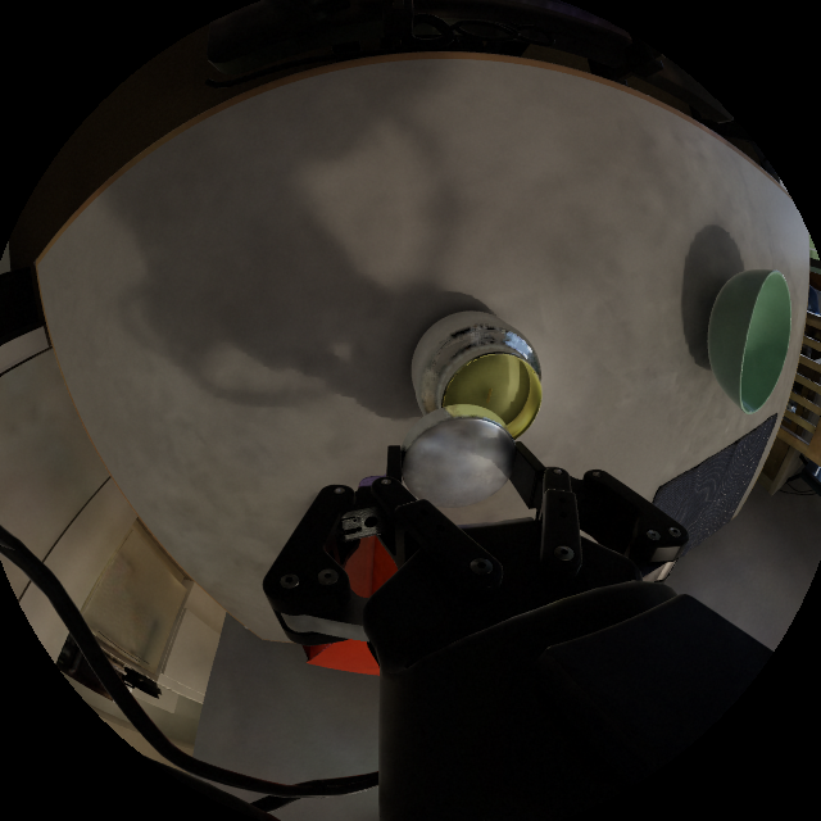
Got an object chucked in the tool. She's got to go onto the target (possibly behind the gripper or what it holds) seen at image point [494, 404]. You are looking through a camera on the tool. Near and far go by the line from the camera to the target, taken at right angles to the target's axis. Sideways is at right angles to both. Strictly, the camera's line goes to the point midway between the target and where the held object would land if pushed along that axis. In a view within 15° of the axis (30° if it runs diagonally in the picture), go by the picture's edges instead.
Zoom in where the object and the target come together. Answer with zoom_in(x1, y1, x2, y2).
zoom_in(340, 300, 610, 570)
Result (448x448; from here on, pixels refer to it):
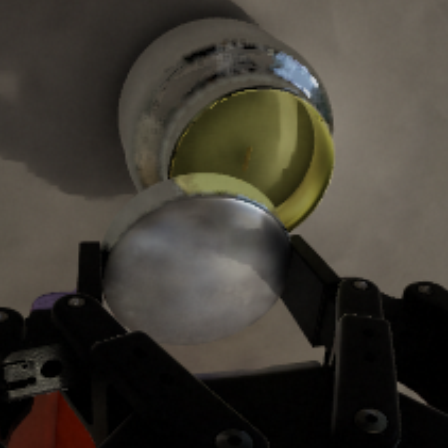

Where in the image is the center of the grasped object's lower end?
[193, 255]

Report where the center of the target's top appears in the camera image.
[255, 173]

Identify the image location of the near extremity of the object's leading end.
[154, 183]

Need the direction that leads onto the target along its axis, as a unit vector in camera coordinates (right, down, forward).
[-0.06, -0.45, 0.89]

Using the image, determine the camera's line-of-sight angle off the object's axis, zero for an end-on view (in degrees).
38.8 deg

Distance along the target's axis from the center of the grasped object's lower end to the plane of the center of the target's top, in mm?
1.5 mm

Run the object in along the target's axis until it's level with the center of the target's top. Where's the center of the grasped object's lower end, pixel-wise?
[193, 253]

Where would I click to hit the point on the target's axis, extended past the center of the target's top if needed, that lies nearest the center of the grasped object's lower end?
[257, 175]

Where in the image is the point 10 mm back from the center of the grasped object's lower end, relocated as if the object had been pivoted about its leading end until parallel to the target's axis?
[199, 273]

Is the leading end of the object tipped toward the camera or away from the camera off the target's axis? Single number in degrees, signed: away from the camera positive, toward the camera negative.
-1.4

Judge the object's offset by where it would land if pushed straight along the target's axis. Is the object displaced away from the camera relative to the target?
Yes

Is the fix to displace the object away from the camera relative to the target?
No
